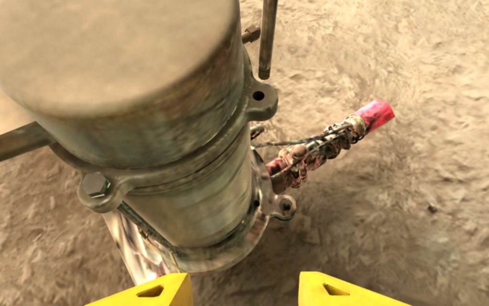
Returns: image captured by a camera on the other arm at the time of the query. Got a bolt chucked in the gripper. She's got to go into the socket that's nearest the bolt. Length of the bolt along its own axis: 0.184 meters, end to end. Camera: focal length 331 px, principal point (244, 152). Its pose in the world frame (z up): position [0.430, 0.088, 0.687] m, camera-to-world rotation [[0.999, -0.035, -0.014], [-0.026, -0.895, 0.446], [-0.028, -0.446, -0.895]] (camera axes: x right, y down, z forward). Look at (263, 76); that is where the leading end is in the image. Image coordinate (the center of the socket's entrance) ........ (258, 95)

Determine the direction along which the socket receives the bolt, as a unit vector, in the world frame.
[0.00, 0.00, -1.00]

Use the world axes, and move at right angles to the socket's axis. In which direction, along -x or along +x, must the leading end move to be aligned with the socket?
-x

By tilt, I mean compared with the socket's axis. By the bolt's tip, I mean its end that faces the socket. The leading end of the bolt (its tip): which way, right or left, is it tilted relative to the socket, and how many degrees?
Left, 2.0°

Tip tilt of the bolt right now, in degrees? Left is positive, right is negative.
+2.0°

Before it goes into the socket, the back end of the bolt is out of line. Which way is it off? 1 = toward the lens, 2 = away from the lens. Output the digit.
2

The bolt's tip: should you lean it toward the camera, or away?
away

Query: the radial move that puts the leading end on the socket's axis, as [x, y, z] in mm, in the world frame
[-2.2, 0.8, 0.0]

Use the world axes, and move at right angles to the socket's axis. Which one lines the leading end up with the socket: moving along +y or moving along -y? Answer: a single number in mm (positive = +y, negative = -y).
0.8
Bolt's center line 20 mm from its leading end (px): (266, 42)
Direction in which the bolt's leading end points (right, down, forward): [-0.01, 0.47, 0.88]
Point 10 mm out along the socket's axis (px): (258, 83)
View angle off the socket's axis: 36.2°
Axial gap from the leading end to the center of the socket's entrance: 15.7 mm
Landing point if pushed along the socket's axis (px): (263, 97)
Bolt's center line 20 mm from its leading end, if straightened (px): (265, 43)
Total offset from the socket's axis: 2.3 mm
